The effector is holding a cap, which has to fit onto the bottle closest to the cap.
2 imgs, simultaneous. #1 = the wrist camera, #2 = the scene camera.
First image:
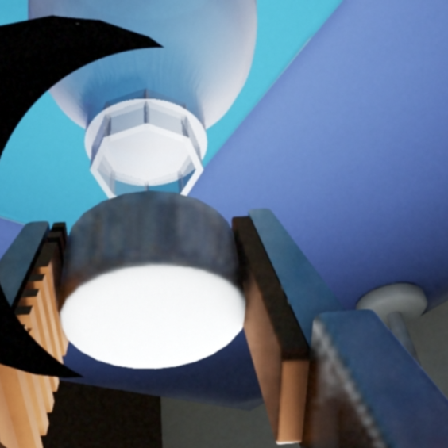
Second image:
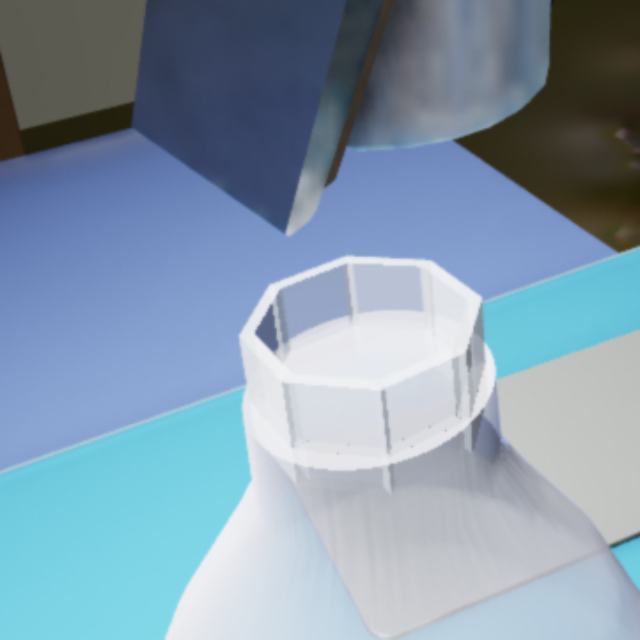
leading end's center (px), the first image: (151, 249)
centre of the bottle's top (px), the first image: (147, 170)
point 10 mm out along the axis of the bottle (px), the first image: (148, 203)
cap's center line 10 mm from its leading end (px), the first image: (153, 294)
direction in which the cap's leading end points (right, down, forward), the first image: [-0.08, -0.75, 0.65]
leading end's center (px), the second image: (376, 78)
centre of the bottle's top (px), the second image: (361, 315)
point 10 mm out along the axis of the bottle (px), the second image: (351, 228)
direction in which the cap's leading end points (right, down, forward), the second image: [0.05, 0.88, 0.46]
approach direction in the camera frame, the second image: [0.10, 0.90, 0.43]
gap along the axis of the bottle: 26.3 mm
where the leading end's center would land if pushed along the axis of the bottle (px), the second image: (401, 331)
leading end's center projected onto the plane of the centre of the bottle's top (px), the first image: (149, 151)
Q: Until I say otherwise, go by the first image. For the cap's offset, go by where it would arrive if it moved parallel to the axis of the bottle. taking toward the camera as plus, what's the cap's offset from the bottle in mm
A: +5.2 mm
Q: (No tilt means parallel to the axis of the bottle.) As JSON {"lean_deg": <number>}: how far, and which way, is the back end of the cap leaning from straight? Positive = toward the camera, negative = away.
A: {"lean_deg": 3}
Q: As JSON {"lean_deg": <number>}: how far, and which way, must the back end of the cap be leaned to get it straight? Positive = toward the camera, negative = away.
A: {"lean_deg": -3}
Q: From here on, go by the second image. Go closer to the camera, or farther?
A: Farther.
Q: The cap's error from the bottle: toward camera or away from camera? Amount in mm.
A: Toward camera, 3.6 mm.
